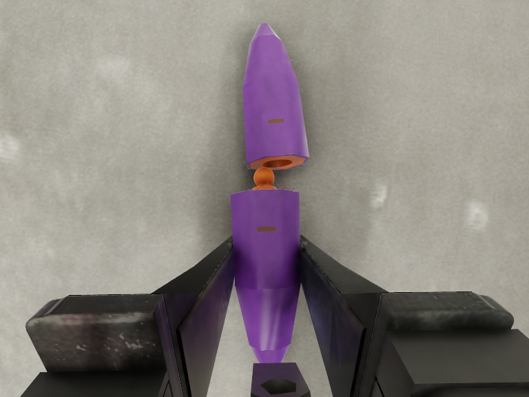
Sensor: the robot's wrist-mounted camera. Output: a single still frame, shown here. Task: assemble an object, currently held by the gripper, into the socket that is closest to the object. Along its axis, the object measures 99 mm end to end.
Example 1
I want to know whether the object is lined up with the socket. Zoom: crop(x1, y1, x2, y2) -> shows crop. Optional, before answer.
crop(210, 110, 330, 230)
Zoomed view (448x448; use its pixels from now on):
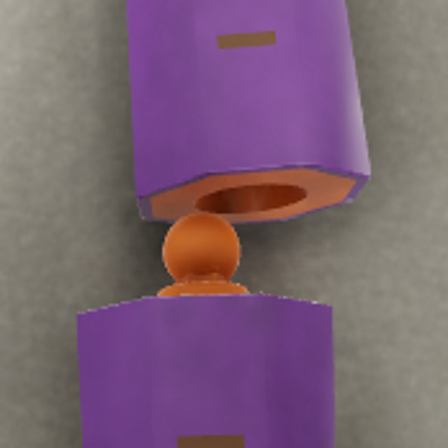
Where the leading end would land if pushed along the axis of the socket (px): (198, 191)

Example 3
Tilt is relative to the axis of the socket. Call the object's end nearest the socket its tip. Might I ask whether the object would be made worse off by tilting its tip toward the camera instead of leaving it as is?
No

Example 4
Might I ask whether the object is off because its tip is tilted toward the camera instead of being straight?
No
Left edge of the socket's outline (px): (195, 204)
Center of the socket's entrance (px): (250, 198)
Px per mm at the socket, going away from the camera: 1.5
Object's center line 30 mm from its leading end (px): (207, 425)

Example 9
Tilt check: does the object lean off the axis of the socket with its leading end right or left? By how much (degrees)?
Right, 3°

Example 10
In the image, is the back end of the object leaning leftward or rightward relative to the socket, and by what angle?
Leftward, 3°
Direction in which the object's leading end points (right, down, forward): [-0.03, -0.99, 0.15]

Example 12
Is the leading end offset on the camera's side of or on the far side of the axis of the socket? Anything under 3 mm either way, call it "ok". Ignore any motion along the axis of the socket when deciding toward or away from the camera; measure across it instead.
Camera's side

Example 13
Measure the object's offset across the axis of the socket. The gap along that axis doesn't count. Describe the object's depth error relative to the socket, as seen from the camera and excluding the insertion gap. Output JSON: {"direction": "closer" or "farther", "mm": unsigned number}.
{"direction": "closer", "mm": 7.7}
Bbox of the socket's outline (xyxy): [196, 184, 305, 211]
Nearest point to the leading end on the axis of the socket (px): (252, 220)
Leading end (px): (200, 214)

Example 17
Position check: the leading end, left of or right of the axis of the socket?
Left

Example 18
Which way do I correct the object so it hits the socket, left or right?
right
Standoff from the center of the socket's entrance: 3.3 mm
